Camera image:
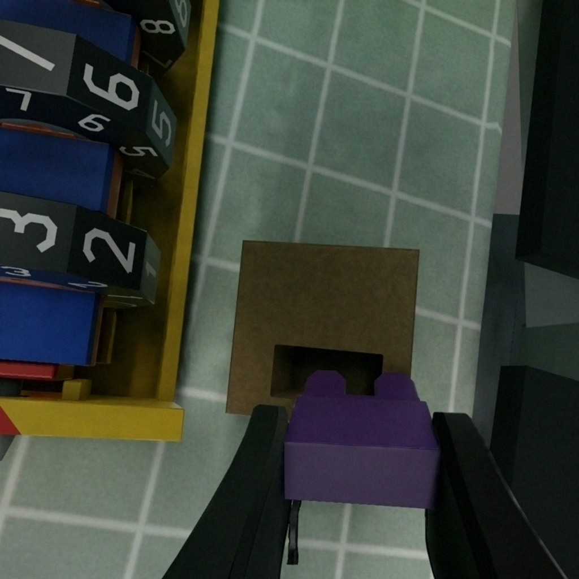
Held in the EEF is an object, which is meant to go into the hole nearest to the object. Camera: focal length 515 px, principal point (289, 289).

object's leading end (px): (360, 377)
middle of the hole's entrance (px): (325, 375)
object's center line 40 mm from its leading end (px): (360, 454)
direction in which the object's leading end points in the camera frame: [0.13, -0.18, 0.98]
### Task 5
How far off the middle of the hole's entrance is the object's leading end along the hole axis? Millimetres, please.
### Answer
Unclear when looking along the axis: about 0 to 14 mm. A side view would help.
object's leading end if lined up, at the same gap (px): (323, 376)
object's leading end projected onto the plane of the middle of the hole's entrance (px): (360, 377)
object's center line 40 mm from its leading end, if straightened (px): (344, 391)
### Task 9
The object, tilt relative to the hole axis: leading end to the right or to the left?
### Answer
left
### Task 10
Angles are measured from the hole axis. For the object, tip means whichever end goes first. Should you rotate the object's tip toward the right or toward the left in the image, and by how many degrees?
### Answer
Toward the right, 3.7°
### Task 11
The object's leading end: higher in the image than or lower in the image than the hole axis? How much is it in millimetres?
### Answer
lower, 0.2 mm
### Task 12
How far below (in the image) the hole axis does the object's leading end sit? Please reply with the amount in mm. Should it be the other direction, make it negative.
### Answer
0.2
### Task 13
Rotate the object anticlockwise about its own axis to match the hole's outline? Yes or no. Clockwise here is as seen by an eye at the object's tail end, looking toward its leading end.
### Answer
no
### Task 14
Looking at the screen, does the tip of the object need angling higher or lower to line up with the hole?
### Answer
Lower
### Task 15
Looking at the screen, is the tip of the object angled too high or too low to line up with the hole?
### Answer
Too high
